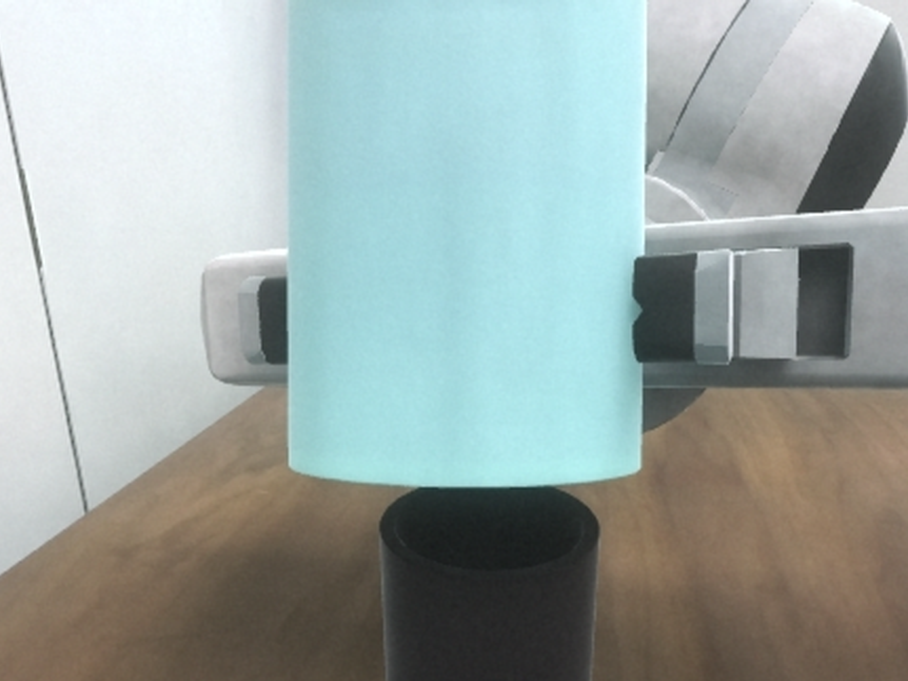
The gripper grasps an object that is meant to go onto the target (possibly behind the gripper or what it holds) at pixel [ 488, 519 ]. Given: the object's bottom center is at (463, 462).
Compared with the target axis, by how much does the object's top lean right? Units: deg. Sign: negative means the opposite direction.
1
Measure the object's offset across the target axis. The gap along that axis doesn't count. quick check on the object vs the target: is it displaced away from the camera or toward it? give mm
toward the camera, 9 mm
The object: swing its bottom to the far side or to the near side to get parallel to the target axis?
Far side
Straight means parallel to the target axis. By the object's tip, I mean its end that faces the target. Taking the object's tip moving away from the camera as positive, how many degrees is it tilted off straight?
-16°
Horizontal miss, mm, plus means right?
-5 mm
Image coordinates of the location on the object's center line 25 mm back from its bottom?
(463, 327)
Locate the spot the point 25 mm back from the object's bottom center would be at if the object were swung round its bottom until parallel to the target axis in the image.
(461, 330)
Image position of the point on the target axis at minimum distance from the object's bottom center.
(488, 445)
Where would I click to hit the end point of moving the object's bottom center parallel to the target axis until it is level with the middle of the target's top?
(464, 540)
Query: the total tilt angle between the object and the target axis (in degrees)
16
